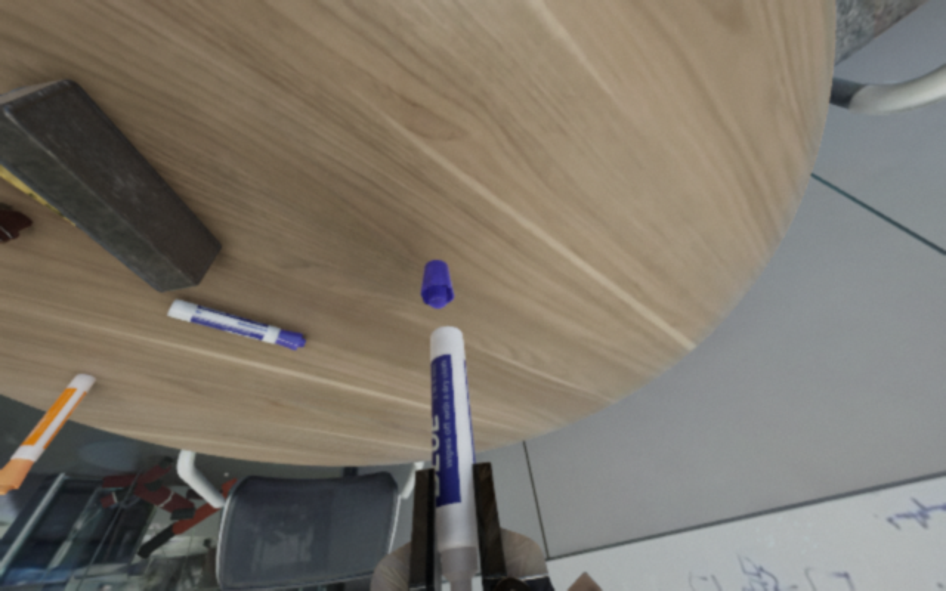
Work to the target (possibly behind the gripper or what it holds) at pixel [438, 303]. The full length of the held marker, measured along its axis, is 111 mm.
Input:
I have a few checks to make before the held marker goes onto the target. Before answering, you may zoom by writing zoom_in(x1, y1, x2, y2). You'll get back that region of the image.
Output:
zoom_in(350, 260, 500, 410)
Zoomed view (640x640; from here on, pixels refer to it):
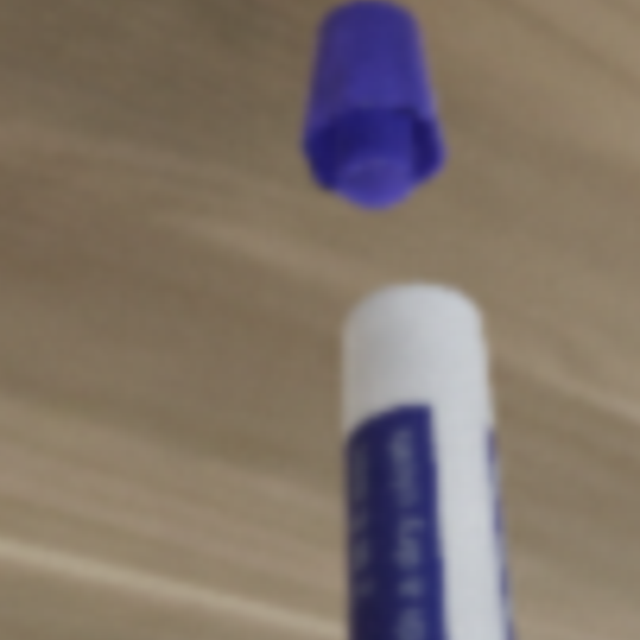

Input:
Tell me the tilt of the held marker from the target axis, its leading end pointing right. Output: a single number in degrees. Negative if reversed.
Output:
1

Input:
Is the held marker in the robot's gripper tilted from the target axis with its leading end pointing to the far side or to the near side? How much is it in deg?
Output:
Far side, 1 degree

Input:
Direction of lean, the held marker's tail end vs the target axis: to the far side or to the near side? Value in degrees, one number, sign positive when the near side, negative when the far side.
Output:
1

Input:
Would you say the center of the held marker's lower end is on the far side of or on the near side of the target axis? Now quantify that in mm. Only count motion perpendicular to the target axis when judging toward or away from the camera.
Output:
Far side, 6.2 mm

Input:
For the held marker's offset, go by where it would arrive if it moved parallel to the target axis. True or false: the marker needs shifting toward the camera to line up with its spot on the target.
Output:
True
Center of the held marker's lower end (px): (412,326)
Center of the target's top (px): (376,185)
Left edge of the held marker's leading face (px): (344,330)
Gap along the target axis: 18.6 mm
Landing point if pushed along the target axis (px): (405,214)
